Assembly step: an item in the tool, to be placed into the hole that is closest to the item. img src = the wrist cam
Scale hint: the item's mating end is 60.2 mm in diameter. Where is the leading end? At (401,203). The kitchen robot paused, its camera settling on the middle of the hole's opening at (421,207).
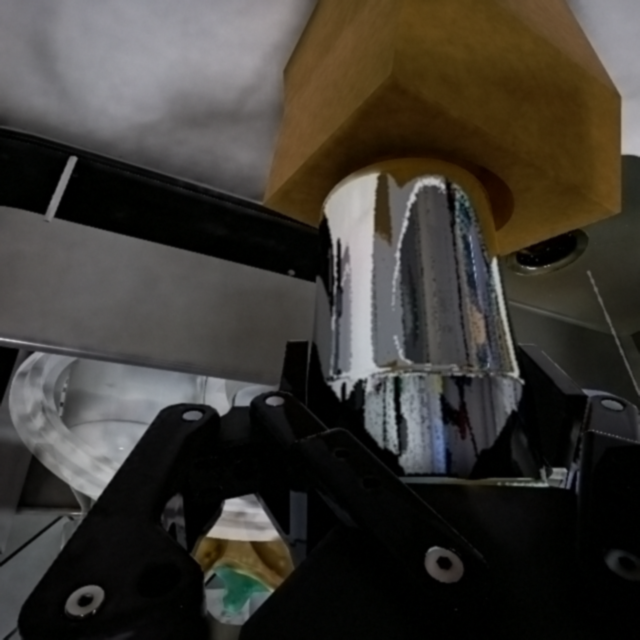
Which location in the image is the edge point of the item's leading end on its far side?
(398,241)
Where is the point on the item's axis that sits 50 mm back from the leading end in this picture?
(410,338)
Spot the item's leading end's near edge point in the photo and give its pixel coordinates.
(406,154)
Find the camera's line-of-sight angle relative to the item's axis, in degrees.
57.0°
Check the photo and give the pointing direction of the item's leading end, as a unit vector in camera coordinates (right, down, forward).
[0.01, -0.94, 0.35]
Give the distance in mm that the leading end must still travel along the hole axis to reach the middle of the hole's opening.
5 mm
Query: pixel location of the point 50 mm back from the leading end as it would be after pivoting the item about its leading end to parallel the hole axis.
(382,338)
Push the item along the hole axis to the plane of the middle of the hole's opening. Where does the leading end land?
(403,190)
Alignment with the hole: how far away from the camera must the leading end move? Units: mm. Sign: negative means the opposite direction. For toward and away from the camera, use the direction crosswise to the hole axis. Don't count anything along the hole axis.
10
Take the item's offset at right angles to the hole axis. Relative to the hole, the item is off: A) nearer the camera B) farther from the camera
A
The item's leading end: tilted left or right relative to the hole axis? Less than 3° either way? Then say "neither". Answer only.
Left
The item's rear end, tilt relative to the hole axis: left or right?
Right
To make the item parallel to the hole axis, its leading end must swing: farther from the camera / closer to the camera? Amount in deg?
Closer, 2.4°
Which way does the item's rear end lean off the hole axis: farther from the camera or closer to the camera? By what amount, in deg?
Closer, 2.4°
